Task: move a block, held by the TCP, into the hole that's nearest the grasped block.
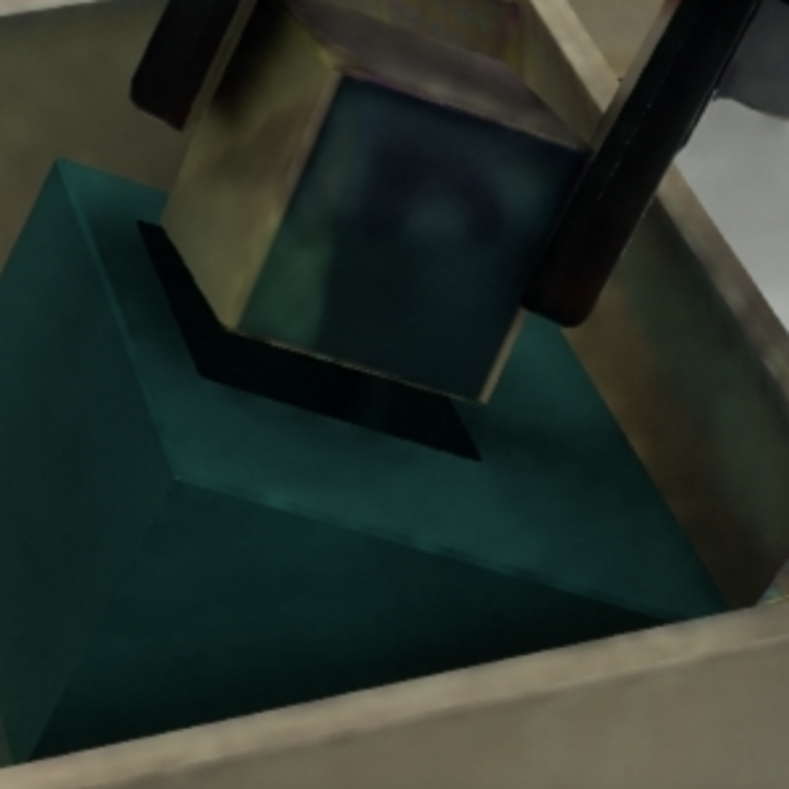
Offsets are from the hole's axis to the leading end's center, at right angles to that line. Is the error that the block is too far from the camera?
No
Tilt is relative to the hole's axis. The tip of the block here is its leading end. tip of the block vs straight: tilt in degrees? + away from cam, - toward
-6°
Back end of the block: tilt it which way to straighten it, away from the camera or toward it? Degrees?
Toward the camera, 6°
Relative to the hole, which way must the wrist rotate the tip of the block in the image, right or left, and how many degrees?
Left, 5 degrees
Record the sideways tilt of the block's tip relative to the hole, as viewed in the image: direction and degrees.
Right, 5°
